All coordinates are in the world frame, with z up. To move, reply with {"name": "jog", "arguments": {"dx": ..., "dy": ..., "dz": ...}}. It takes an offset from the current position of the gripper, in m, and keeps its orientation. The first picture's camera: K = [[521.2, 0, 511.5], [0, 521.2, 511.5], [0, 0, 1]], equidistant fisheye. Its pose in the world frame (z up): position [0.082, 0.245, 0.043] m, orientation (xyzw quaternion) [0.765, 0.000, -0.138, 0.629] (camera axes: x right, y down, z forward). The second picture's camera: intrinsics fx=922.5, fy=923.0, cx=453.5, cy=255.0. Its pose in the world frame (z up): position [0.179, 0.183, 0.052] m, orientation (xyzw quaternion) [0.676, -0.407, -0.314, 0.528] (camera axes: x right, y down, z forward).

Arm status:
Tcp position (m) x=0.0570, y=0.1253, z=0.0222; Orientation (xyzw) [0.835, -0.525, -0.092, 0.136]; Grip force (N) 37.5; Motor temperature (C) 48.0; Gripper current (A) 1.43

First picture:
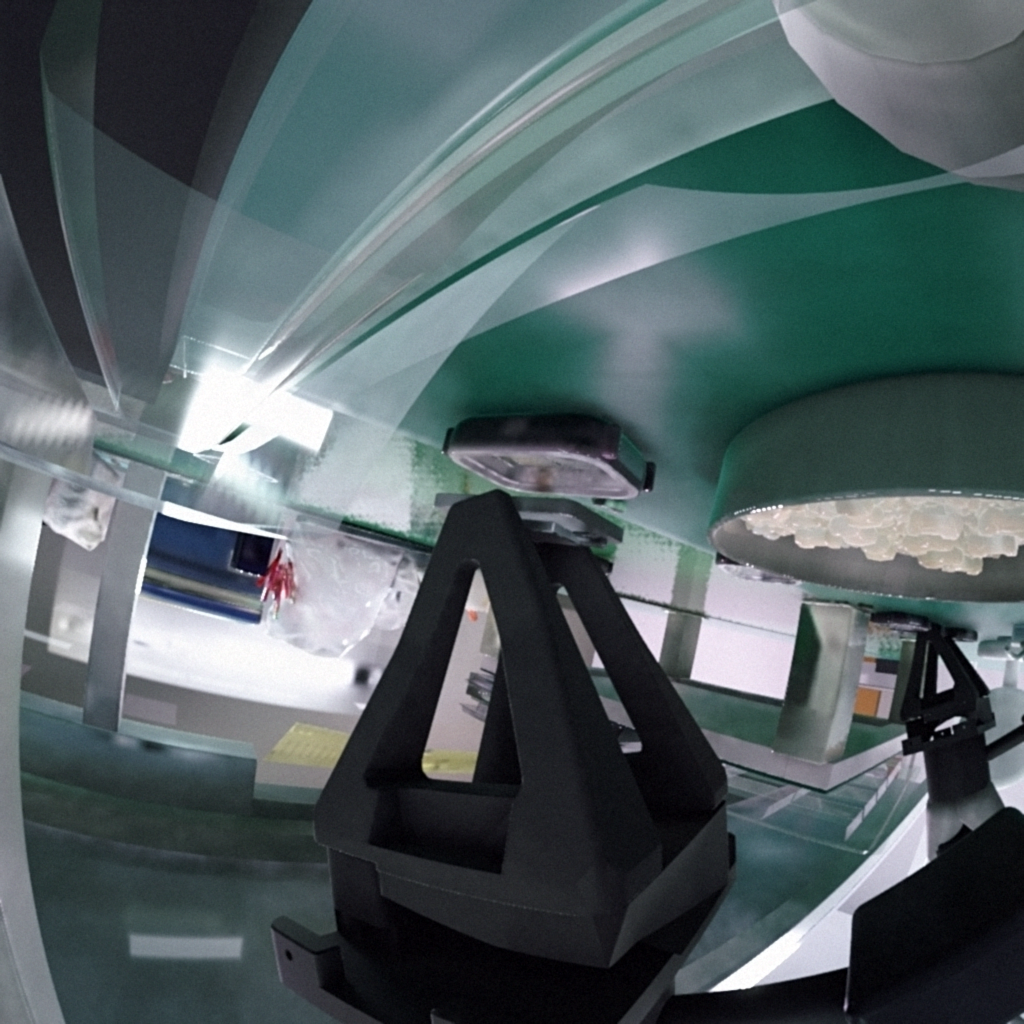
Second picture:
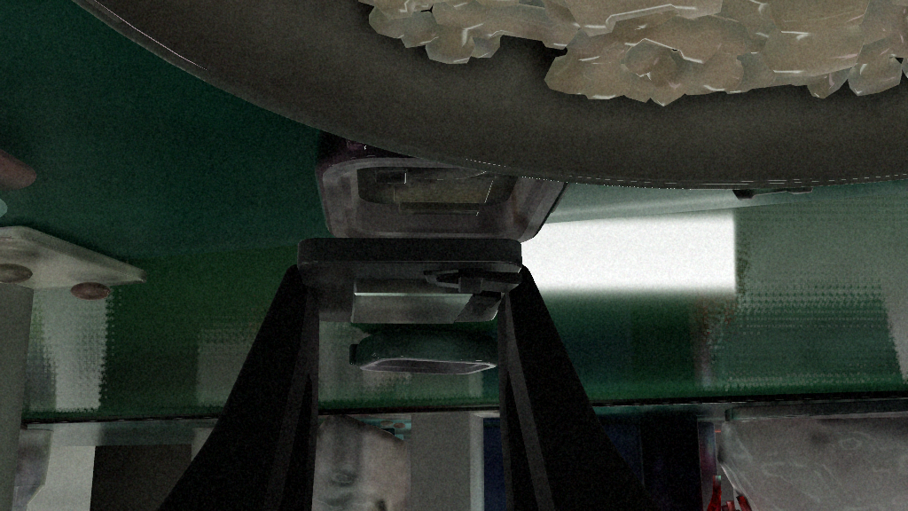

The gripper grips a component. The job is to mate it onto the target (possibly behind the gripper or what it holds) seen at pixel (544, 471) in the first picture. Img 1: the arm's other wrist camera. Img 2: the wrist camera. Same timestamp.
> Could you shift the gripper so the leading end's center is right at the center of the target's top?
{"name": "jog", "arguments": {"dx": 0.0005, "dy": -0.0048, "dz": -0.0116}}
